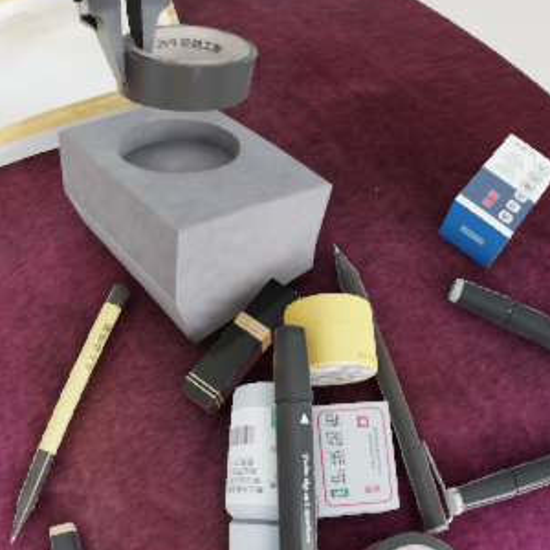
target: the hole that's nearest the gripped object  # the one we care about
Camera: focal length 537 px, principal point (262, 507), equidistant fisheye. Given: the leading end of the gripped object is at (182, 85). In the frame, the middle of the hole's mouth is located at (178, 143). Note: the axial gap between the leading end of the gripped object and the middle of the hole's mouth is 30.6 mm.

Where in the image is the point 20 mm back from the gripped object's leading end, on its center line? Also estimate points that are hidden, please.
(187, 45)
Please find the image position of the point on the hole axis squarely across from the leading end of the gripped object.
(182, 86)
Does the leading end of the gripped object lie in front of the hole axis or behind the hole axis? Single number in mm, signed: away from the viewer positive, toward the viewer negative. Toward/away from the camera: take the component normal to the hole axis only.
0.8
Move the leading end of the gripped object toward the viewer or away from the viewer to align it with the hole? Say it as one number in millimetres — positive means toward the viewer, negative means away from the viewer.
0.8
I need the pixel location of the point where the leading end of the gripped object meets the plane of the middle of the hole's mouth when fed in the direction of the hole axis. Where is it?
(178, 142)
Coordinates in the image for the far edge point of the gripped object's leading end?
(184, 63)
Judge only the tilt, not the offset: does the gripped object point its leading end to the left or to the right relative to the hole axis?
Left
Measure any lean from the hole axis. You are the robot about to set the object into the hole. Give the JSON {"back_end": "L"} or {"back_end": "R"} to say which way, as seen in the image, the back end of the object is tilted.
{"back_end": "R"}
